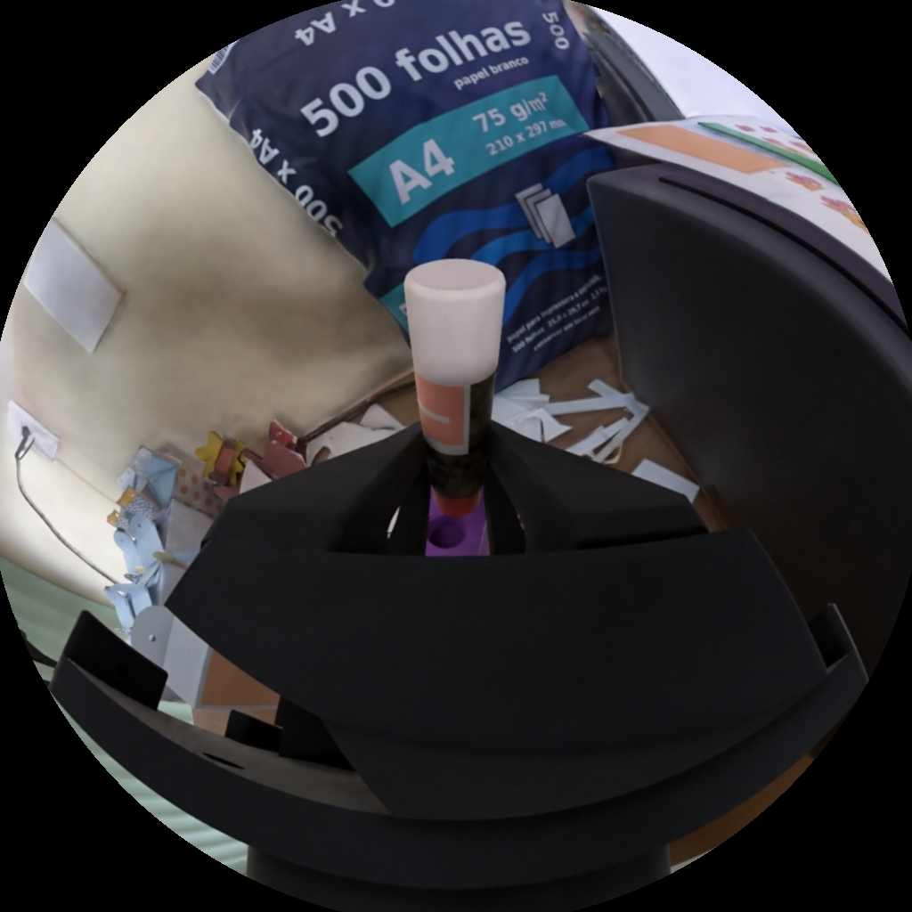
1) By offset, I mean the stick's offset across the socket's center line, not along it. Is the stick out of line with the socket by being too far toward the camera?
No
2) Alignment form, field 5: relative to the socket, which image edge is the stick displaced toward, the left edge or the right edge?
Right edge
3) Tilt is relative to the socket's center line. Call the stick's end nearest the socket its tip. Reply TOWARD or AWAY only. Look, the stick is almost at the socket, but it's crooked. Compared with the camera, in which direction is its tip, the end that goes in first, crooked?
TOWARD
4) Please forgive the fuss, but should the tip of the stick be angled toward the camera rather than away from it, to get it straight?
No
